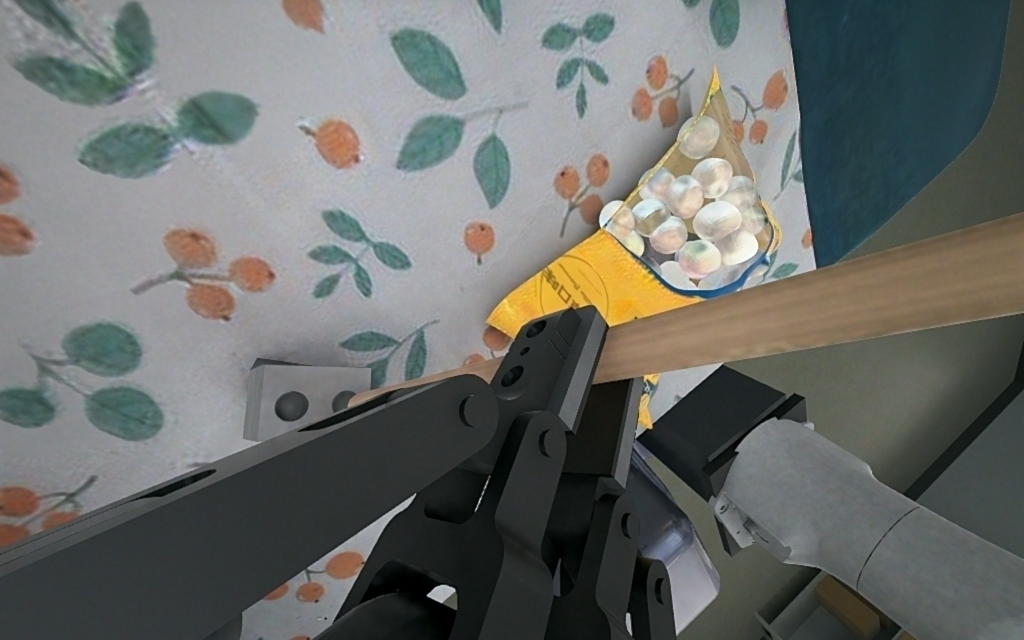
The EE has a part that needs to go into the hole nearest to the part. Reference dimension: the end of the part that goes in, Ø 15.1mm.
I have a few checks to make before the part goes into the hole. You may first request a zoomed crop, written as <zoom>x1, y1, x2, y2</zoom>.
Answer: <zoom>300, 370, 400, 470</zoom>
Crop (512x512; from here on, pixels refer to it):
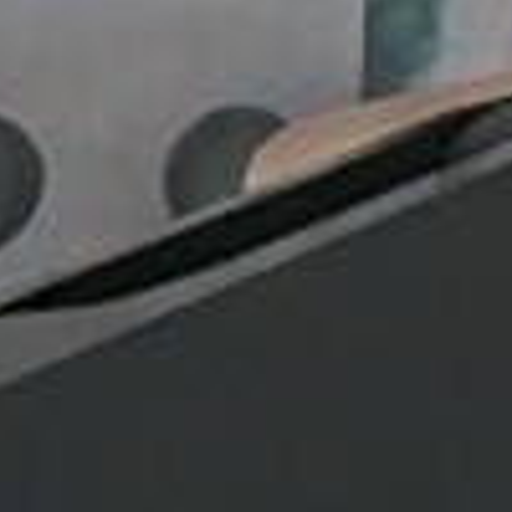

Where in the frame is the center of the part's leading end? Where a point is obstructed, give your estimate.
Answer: (311, 190)

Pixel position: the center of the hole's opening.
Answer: (237, 174)

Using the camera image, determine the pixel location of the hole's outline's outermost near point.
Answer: (163, 178)

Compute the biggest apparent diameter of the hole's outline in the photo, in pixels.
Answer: 149 px

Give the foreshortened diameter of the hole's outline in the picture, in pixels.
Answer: 135 px

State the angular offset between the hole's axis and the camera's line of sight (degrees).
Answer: 20.9 degrees

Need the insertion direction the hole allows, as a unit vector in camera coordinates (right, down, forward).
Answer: [-0.70, 0.18, 0.69]

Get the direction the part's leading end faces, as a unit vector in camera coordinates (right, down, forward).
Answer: [-0.72, 0.25, 0.65]

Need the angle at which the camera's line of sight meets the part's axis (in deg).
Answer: 24.9 degrees

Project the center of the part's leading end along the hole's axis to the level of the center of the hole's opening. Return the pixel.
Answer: (254, 192)

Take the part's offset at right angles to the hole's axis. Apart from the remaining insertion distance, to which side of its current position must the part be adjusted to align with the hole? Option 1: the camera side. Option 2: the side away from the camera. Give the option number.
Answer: 1

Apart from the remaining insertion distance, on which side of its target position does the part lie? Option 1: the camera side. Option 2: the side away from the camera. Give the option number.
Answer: 2
